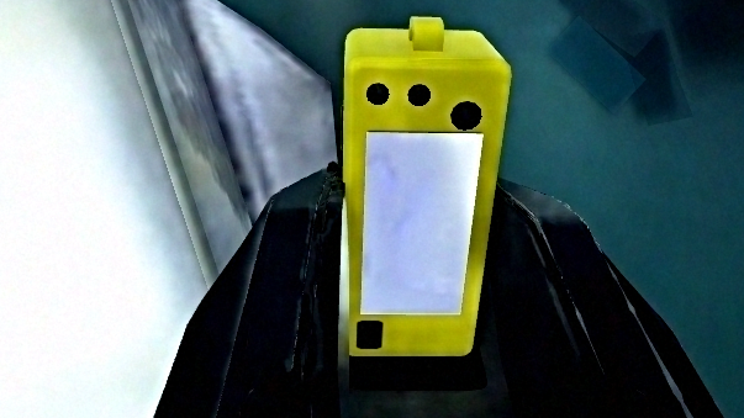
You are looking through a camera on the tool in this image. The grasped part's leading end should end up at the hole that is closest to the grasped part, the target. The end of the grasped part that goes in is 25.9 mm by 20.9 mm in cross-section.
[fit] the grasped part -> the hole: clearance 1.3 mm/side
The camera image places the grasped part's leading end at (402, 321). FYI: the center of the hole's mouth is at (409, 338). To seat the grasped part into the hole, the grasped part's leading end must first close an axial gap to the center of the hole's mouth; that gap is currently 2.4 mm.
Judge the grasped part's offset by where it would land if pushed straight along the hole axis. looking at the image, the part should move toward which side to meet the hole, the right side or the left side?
the right side

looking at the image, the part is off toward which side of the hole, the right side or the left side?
the left side

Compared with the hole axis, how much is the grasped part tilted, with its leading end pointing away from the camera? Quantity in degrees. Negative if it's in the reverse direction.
-5

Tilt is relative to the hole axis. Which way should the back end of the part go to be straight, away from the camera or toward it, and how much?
Toward the camera, 5 degrees.

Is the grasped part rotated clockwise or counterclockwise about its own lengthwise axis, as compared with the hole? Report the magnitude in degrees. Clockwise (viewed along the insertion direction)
1° counterclockwise

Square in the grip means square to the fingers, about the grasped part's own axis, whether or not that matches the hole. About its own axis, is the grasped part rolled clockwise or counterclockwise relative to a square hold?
counterclockwise

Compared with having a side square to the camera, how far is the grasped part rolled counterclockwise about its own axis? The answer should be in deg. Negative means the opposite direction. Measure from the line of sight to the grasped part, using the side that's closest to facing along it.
8

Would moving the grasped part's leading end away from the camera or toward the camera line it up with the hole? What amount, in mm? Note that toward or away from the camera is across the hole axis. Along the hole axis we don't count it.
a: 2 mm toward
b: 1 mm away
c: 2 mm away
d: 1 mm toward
a

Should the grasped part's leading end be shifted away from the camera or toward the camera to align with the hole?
toward

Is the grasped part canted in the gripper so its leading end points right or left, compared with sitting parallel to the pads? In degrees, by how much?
0°
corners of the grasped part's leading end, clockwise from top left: (343, 288), (453, 288), (471, 360), (341, 360)
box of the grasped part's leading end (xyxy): [341, 288, 471, 360]
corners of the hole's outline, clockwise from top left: (343, 294), (467, 296), (489, 391), (339, 389)
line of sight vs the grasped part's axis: 46°
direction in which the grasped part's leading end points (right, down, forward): [-0.03, 0.92, 0.39]
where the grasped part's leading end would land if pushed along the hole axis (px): (401, 329)
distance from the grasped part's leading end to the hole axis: 3 mm
